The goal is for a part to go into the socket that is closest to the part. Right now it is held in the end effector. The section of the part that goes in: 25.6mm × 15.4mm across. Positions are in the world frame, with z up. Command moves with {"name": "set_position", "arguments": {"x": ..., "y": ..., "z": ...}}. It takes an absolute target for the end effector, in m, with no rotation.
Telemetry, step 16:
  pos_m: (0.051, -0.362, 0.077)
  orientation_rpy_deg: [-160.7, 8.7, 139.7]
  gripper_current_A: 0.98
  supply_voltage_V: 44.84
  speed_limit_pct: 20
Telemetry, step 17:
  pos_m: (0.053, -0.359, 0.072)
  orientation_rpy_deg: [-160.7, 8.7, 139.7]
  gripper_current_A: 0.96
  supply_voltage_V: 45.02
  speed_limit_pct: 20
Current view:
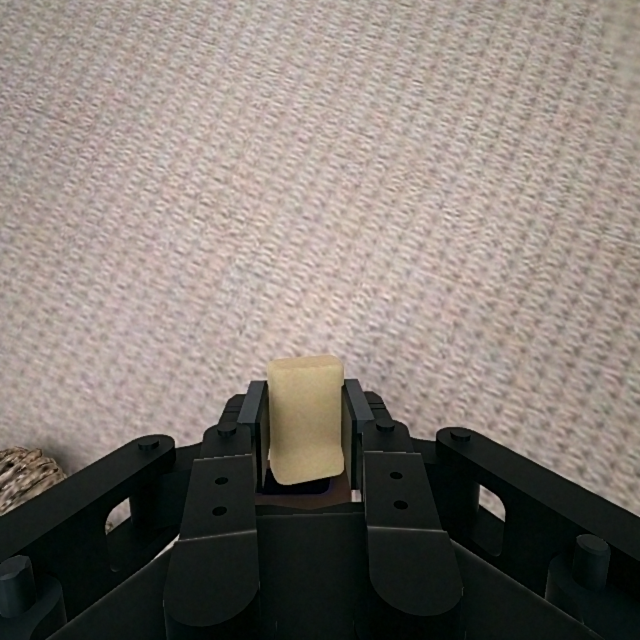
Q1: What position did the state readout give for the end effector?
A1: (0.053, -0.359, 0.072)
